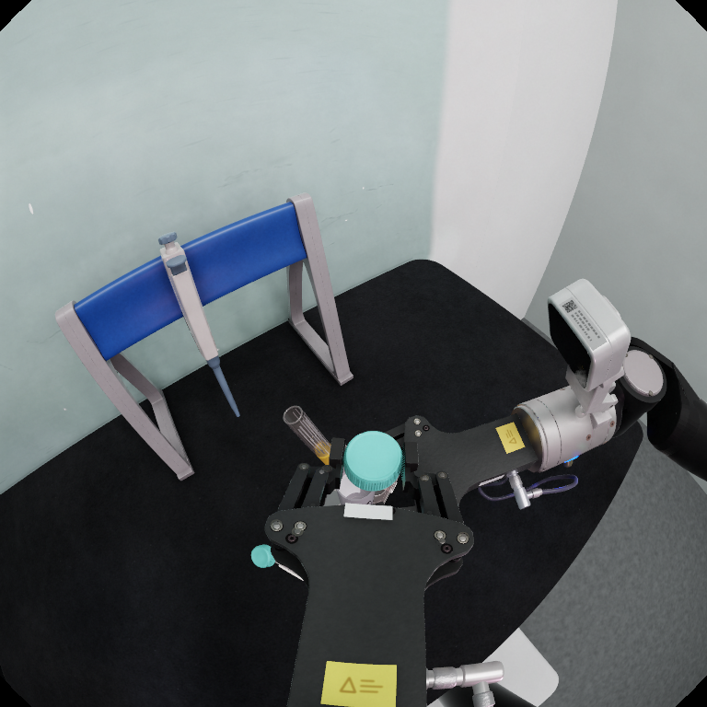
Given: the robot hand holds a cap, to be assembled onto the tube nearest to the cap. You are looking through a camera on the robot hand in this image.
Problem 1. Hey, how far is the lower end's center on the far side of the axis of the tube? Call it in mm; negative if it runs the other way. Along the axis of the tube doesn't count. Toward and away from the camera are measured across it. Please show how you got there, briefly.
Lower end at [372, 464], tube at [355, 480]
Gap along the axis ≈ 27.1 mm
Pushed straight on, it lands at [370, 477]
Its miss has a component of 3.9 px to the far side
Scale that way ≈ 1.4 px/mm
Offset = 3.9 / 1.4 = 2.8 mm
Answer: 2.8
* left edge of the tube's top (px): [334, 479]
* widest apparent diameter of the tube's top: 42 px
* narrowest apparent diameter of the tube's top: 39 px
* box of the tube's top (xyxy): [334, 461, 376, 500]
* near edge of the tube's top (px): [354, 501]
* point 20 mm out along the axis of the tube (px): [355, 471]
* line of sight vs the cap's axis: 22 degrees
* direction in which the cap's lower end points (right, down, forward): [0.00, 0.66, 0.75]
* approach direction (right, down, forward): [0.01, 0.63, 0.78]
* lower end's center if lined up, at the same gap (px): [355, 467]
